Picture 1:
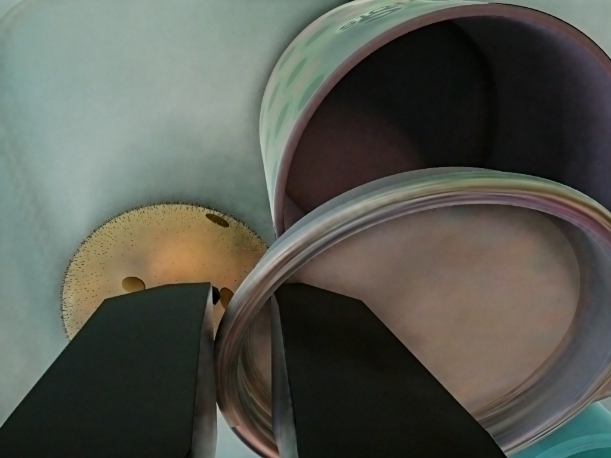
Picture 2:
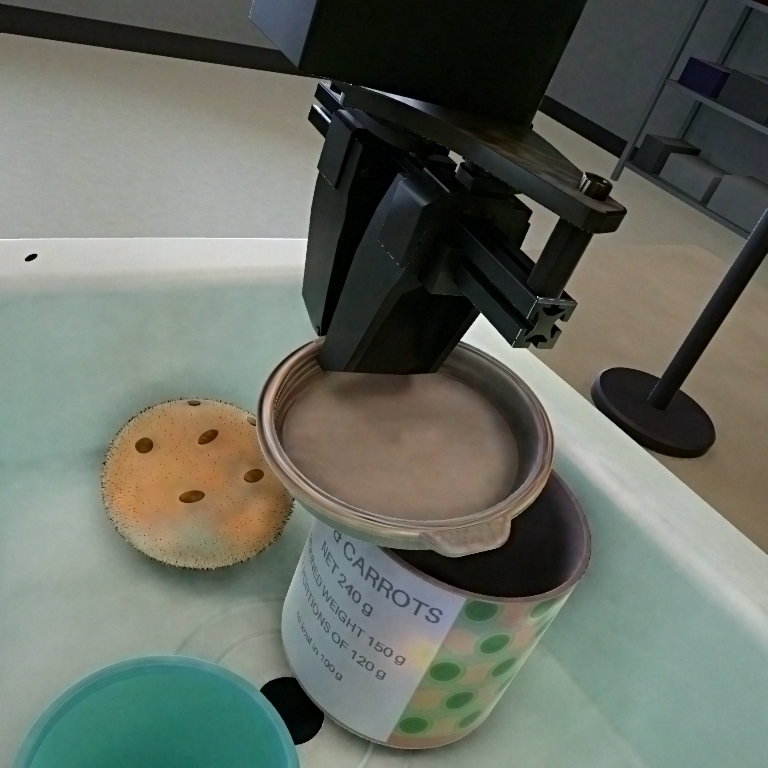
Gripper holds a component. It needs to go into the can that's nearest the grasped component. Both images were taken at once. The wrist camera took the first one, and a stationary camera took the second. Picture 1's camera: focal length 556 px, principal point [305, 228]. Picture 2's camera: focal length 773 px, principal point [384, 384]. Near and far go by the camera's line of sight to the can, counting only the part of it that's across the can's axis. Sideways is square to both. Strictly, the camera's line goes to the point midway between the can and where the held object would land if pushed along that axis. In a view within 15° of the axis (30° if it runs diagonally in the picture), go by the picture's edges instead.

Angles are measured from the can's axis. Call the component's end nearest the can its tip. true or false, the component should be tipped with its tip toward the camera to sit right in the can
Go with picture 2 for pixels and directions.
true
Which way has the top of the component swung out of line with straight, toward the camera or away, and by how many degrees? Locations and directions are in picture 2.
Toward the camera, 9°
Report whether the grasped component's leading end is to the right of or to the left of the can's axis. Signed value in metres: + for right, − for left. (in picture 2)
-0.018
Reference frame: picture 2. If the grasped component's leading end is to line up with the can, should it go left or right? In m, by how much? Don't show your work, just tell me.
right, 0.018 m
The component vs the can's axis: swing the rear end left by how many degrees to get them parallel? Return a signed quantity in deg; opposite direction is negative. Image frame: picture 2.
-8
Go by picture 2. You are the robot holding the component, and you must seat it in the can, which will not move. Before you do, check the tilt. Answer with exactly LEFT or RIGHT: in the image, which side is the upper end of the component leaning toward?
LEFT
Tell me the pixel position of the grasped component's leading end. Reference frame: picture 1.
[415, 323]
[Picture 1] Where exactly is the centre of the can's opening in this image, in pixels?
[461, 206]
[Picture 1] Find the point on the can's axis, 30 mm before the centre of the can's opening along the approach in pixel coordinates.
[556, 298]
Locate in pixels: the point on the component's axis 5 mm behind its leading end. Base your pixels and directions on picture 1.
[424, 346]
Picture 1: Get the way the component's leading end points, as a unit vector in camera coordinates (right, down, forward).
[-0.12, -0.58, 0.80]
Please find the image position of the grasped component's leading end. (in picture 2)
[401, 444]
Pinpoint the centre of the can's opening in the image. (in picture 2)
[466, 493]
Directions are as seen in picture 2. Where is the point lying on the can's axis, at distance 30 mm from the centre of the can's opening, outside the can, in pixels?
[517, 393]
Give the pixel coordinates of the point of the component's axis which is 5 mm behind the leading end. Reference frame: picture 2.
[404, 428]
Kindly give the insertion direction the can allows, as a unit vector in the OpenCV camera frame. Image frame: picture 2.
[-0.31, 0.79, 0.54]
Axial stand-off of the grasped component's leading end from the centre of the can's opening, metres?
0.009 m
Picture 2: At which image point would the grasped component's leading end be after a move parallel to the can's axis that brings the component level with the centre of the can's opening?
[389, 473]
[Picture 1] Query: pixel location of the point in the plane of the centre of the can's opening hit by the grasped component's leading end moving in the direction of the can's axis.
[400, 296]
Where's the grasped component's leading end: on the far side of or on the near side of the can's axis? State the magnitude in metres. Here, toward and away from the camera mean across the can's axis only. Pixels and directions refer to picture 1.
far side, 0.008 m
